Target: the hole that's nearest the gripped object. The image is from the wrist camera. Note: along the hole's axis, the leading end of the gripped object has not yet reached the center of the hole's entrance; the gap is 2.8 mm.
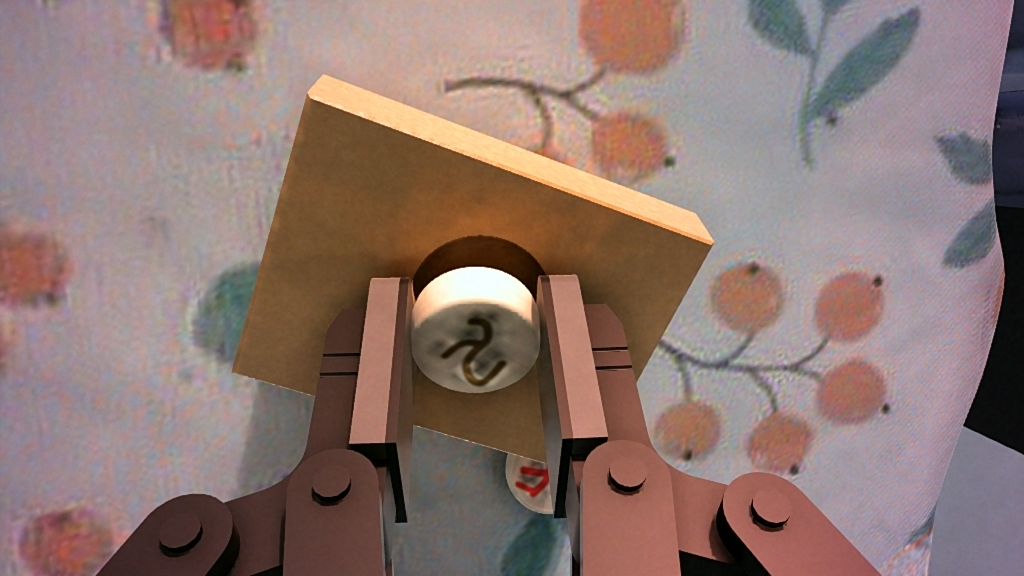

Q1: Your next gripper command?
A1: Swing the gripped object's rear end 10° nearer to the camera, pivoting on its leading end. Move the gripped object 1 mm to the right and 2 mm nearer to the camera. Then guide it straight in.

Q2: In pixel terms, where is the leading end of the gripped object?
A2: (475, 313)

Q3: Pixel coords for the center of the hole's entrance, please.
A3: (480, 300)

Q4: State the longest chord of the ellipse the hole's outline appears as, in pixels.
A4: 140 px

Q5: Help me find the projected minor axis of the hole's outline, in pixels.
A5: 123 px

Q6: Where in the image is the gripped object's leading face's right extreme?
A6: (537, 313)

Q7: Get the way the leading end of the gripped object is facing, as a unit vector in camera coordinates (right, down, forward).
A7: [-0.05, -0.61, 0.79]

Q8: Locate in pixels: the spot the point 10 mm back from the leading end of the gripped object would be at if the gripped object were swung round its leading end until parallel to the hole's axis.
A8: (474, 341)

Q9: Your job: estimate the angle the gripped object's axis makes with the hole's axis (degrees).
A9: 10°
